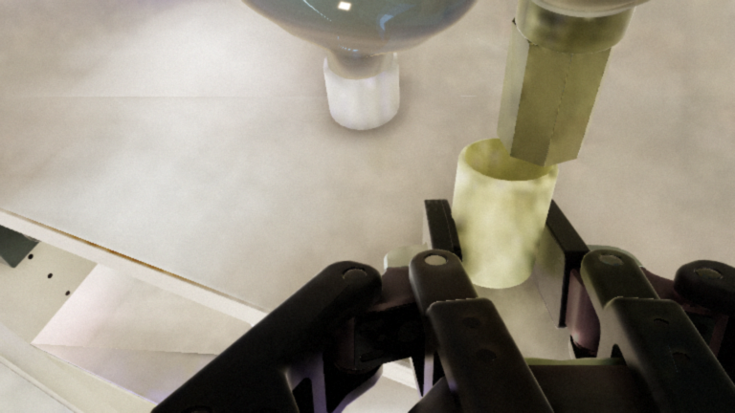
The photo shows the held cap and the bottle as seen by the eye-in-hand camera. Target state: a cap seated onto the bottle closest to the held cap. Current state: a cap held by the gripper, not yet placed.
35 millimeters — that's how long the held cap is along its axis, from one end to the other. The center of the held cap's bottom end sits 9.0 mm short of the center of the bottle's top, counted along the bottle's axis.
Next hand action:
Tilt the cap's tail end 17° away from the viewer, pivoting on its leading end. Shift the cap 6.6 mm to the right. Then push it straight on.

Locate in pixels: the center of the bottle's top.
(541, 135)

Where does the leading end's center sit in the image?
(508, 158)

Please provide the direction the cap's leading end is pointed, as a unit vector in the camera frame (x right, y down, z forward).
[-0.01, -0.82, -0.57]

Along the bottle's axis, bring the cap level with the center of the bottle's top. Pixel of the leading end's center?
(512, 132)
